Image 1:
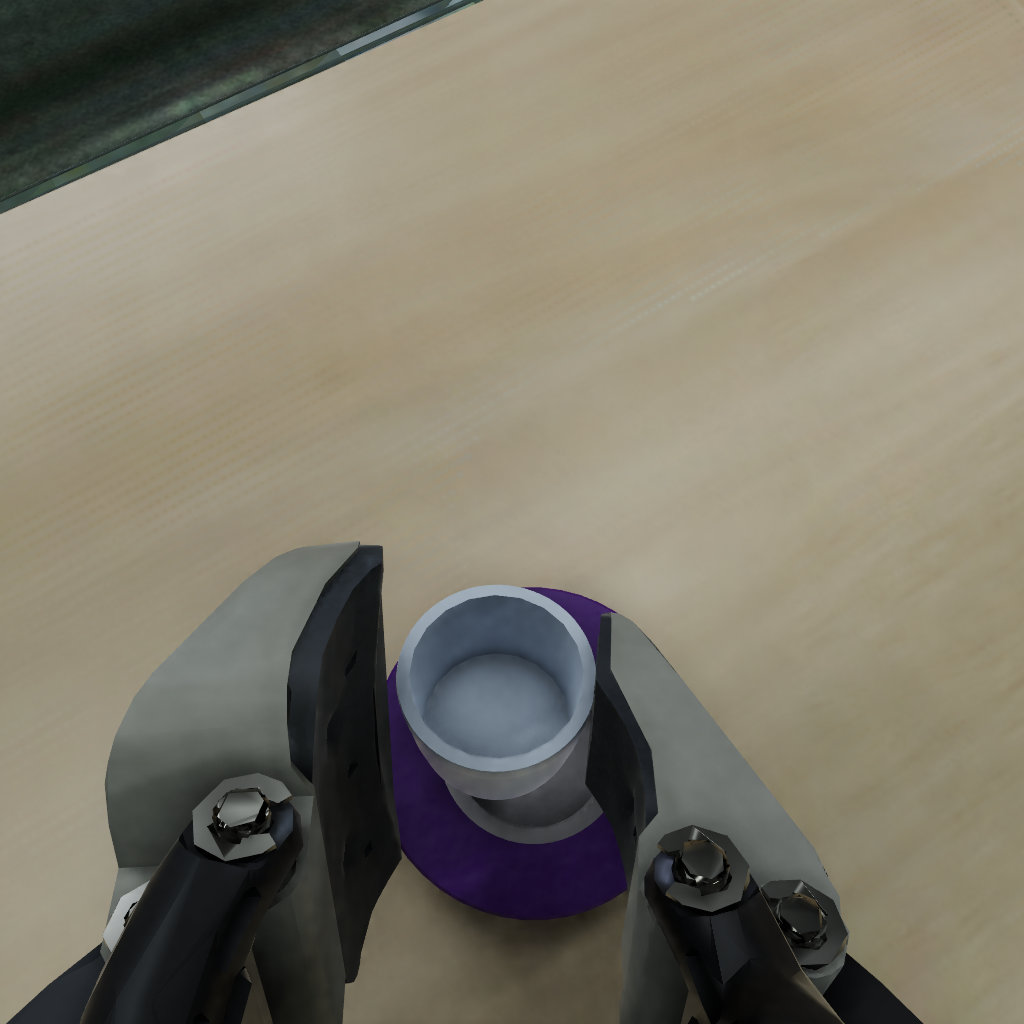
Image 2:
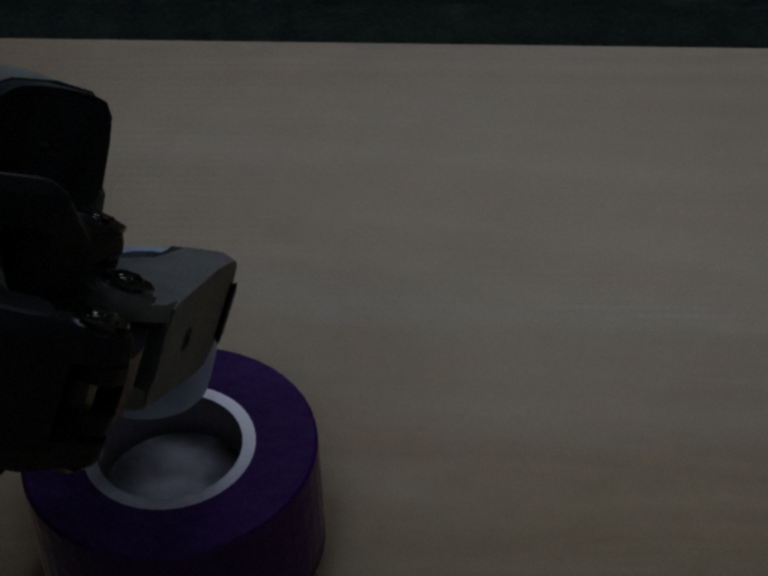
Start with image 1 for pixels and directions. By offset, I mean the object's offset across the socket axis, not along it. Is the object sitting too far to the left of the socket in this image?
Yes

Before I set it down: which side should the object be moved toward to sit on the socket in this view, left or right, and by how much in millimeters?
Right, 6.5 millimeters

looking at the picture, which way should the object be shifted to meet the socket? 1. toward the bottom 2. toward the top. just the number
1

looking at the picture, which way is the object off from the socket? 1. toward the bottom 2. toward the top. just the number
2

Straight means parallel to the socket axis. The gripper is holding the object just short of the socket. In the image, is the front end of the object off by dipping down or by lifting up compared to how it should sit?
down

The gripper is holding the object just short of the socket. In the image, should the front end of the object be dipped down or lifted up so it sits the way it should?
up

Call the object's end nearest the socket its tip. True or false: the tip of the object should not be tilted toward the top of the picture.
False
